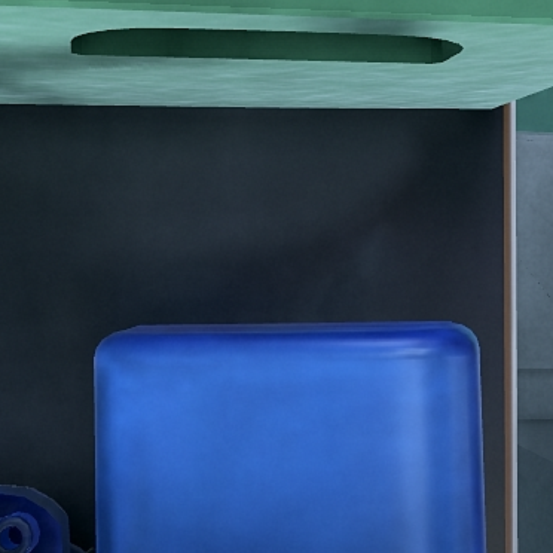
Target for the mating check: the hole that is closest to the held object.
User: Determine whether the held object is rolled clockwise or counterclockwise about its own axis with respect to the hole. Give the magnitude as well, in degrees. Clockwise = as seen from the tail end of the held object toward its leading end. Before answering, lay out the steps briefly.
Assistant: Across its leading end, its midline runs from (99, 329) to (472, 324)
Matched to the hole, that would run from (84, 335) to (459, 319)
So it's rolled about 22° counterclockwise
Answer: counterclockwise, 22 degrees
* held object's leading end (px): (279, 327)
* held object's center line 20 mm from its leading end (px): (284, 513)
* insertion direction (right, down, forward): [-0.02, -1.00, 0.05]
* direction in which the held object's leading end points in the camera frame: [-0.03, -1.00, 0.06]
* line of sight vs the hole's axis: 78 degrees
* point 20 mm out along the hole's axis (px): (277, 226)
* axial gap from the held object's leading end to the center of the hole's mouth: 31.0 mm
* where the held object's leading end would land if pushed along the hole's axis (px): (275, 46)
